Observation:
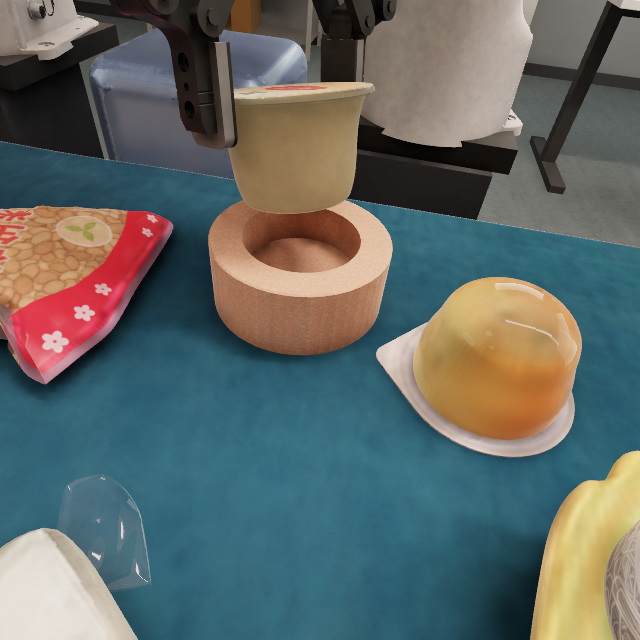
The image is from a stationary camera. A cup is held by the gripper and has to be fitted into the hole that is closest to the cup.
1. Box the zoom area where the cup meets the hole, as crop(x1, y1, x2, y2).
crop(170, 10, 470, 310)
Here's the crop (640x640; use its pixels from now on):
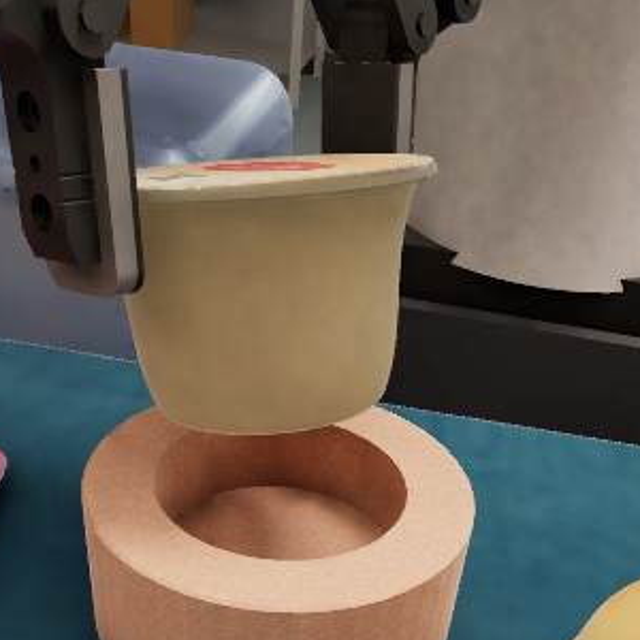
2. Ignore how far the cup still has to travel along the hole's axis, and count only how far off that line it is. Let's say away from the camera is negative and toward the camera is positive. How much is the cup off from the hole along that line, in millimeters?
-4.9 mm
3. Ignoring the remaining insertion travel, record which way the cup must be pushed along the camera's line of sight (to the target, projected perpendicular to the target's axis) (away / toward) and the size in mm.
Toward, 4.9 mm
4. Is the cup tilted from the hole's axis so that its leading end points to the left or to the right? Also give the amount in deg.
7.4° right
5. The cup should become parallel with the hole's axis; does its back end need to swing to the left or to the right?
Right
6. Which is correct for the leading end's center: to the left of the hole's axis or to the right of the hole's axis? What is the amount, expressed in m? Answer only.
0.0034 m left
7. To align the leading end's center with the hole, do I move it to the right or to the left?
Right
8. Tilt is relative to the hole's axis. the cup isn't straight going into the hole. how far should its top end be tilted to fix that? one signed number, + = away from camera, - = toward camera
-13.7°
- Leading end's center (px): [271, 402]
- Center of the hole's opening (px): [281, 481]
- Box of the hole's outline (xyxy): [152, 415, 406, 560]
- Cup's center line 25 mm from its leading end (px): [262, 292]
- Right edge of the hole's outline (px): [407, 489]
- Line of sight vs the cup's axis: 74.6°
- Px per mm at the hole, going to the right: 4.0
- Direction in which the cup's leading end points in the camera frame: [0.05, 0.86, 0.51]
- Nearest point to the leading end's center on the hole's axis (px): [285, 413]
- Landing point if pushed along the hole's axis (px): [268, 469]
